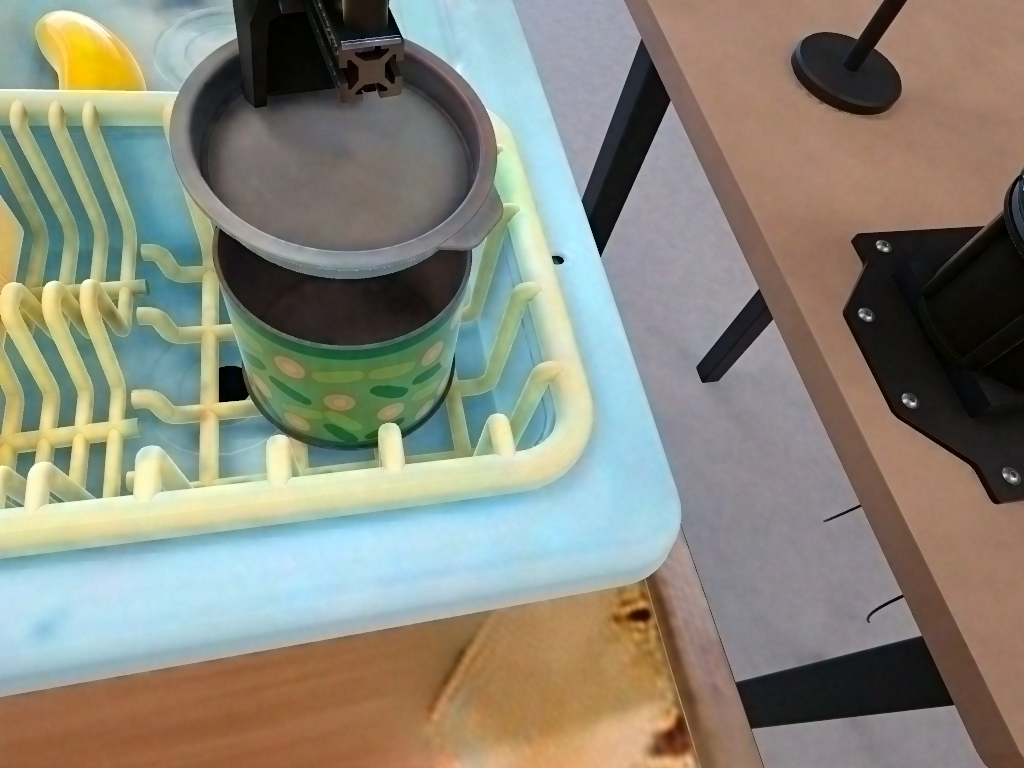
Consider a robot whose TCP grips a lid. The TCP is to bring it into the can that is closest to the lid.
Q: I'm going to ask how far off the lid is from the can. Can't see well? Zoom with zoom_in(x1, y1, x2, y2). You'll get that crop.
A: zoom_in(130, 0, 620, 490)
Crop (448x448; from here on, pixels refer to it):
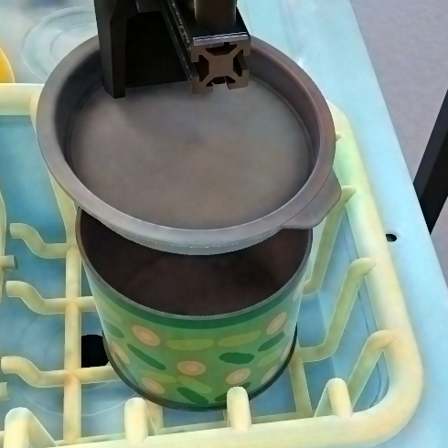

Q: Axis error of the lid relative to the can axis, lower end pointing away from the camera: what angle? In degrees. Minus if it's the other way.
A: 5
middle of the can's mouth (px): [198, 223]
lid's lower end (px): [194, 152]
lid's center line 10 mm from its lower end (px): [193, 121]
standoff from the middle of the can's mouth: 26.1 mm
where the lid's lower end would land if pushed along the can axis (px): [197, 224]
